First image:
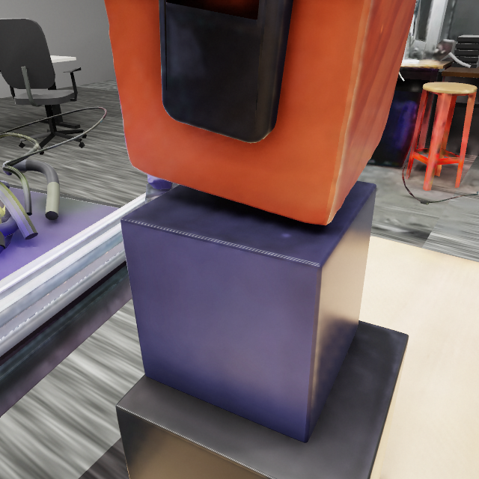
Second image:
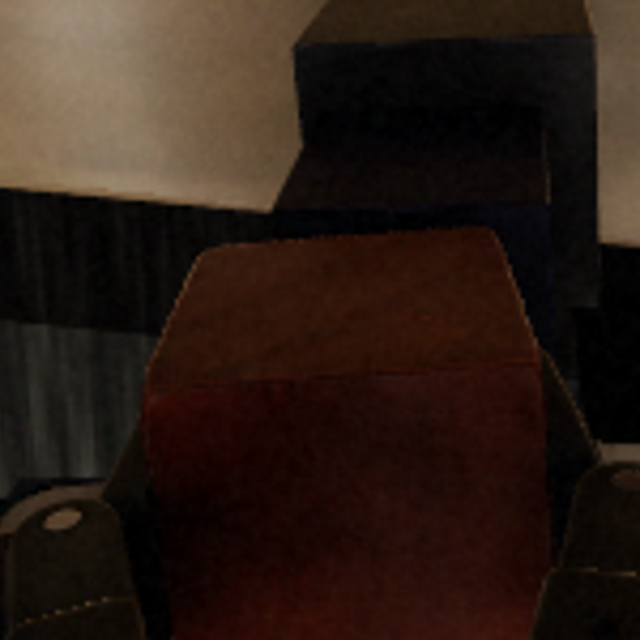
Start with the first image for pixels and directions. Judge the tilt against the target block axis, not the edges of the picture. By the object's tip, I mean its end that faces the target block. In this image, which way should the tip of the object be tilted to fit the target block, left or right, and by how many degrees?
Right, 3 degrees
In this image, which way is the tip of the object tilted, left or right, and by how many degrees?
Left, 3 degrees
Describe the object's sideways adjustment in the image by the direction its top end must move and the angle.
Left, 3°
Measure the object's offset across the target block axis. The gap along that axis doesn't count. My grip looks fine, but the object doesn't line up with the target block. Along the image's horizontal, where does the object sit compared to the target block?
To the right of it.
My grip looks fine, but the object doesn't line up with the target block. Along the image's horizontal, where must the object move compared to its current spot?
To the left of it.
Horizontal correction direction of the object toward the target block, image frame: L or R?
L
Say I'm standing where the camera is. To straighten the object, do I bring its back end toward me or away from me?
Away
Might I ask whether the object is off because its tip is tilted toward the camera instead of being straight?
No
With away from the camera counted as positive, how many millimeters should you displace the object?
-9.2 mm
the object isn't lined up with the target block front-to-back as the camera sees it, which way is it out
back, away from the camera
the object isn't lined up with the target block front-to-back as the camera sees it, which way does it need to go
forward, toward the camera
